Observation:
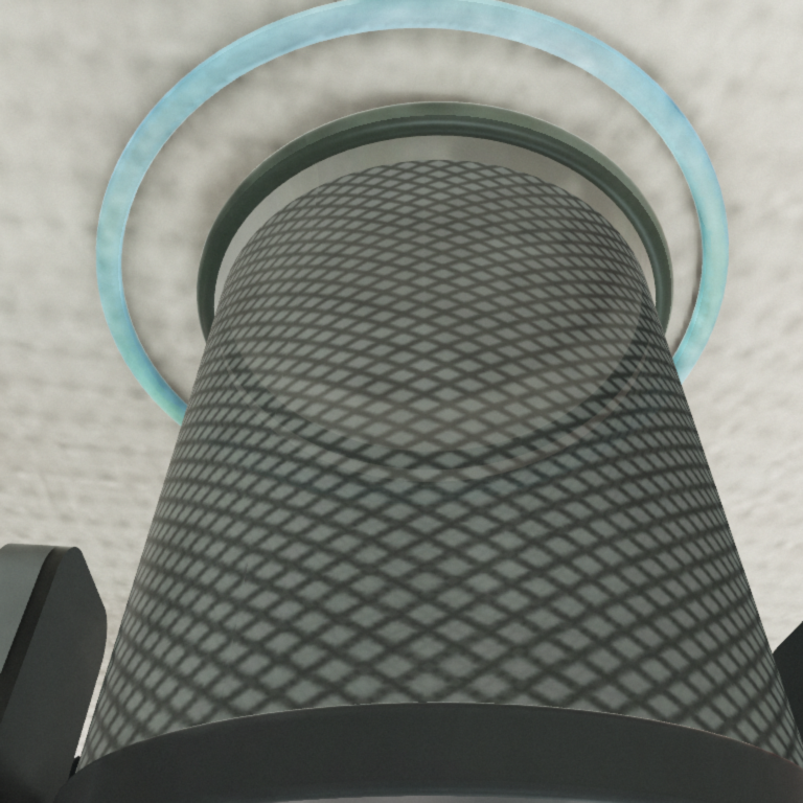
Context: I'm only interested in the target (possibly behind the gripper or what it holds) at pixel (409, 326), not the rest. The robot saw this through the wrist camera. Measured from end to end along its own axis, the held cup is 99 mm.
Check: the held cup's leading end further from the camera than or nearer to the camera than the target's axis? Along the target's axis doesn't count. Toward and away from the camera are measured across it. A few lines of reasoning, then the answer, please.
Leading end at (432, 317), target at (409, 326)
Gap along the axis ≈ 7.8 mm
Pushed straight in, it lands at (432, 293)
Its miss has a component of 32.9 px nearer to the camera
Scale that way ≈ 3.74 px/mm
Offset = 32.9 / 3.74 = 8.8 mm
=> nearer
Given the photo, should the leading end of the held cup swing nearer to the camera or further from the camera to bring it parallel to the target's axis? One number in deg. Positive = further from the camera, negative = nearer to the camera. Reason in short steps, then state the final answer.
Leading end at (432, 317)
50 mm back along its center line: (437, 533)
If it were straight, that would be at (438, 530)
The difference has a component of 3.3 px further from the camera
At about 3.75 px/mm, that's 3.3 / 3.75 = 0.9 mm
Its rear end leans asin(0.9 / 50) = 1° that way, so its leading end points nearer to the camera
=> +1
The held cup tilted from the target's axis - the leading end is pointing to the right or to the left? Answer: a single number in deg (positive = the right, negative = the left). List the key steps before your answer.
Leading end at (432, 317)
50 mm back along its center line: (437, 533)
If it were straight, that would be at (438, 530)
The difference has a component of 1.2 px to the left
At about 6.57 px/mm, that's 1.2 / 6.57 = 0.2 mm
Its rear end leans asin(0.2 / 50) = 0° that way
=> 0
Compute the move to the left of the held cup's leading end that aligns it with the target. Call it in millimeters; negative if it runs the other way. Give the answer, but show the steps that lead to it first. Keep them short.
Leading end at (432, 317), target at (409, 326)
Gap along the axis ≈ 7.8 mm
Pushed straight in, it lands at (432, 293)
Its miss has a component of 22.9 px to the right
Scale that way ≈ 4.8 px/mm
Offset = 22.9 / 4.8 = 4.8 mm
=> +4.8
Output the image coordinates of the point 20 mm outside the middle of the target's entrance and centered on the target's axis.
(408, 393)
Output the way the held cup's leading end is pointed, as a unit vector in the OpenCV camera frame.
[0.01, -0.73, 0.68]
